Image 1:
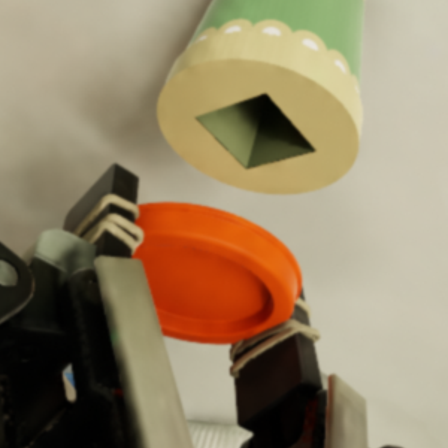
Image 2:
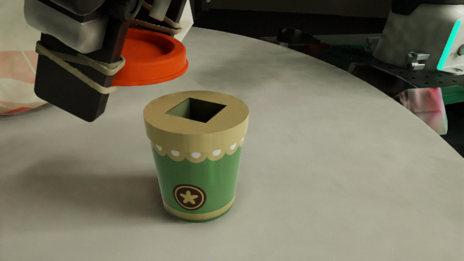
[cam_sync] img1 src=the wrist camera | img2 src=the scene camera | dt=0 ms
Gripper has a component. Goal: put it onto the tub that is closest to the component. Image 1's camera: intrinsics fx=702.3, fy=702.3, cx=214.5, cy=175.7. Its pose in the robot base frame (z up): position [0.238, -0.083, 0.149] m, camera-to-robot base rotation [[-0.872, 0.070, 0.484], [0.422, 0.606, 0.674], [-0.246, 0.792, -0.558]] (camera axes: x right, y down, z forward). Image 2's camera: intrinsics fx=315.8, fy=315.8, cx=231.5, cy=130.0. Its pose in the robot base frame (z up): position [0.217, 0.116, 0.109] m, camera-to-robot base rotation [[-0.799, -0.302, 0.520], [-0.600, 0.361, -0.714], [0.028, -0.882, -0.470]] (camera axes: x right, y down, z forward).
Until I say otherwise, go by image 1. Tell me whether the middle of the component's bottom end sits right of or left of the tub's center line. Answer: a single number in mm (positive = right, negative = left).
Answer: -4.7
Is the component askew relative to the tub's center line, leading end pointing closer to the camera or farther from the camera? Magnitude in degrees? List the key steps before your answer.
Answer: Leading end at [195, 268]
10 mm back along its center line: [186, 304]
If it were straight, that would be at [183, 305]
The difference has a component of 1.6 px closer to the camera
At about 1.73 px/mm, that's 1.6 / 1.73 = 0.9 mm
Its back end leans asin(0.9 / 10) = 5° that way, so its leading end points farther from the camera
Answer: farther, 5°
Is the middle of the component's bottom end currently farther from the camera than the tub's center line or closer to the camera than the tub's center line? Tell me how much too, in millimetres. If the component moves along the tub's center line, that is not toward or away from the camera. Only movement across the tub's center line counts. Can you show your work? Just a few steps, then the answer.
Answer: Image 1: leading end at [195, 268], tub at [255, 134]
Image 2: leading end at [122, 60], tub at [196, 109]
Let g be the gap along the axis, d the offset away from image 1's camera, and s the offset to the right in image 1
s ≈ -4.7 mm
In image 1 it looks 35.2 mm out along the axis: 0.79 g + 0.62 d + 0.01 s = 35.2
In image 2 it looks -28.8 mm across the axis (right is positive): -0.98 d + 0.22 s = -28.8
Solving: g = 22.4 mm, d = 28.3 mm
Answer: farther, 28.3 mm
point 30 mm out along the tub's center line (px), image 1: [223, 246]
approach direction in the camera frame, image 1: [0.25, -0.79, 0.56]
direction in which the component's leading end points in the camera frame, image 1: [0.17, -0.76, 0.63]
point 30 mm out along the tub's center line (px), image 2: [194, 40]
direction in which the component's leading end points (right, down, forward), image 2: [-0.13, 0.86, 0.49]
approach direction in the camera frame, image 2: [-0.03, 0.88, 0.47]
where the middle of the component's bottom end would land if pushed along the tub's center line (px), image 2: [129, 112]
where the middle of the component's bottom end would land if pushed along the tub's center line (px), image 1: [217, 193]
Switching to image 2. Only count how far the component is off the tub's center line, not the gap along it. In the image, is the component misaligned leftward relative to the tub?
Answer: Yes
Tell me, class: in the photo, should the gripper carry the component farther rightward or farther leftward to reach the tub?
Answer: It should carry it farther rightward.
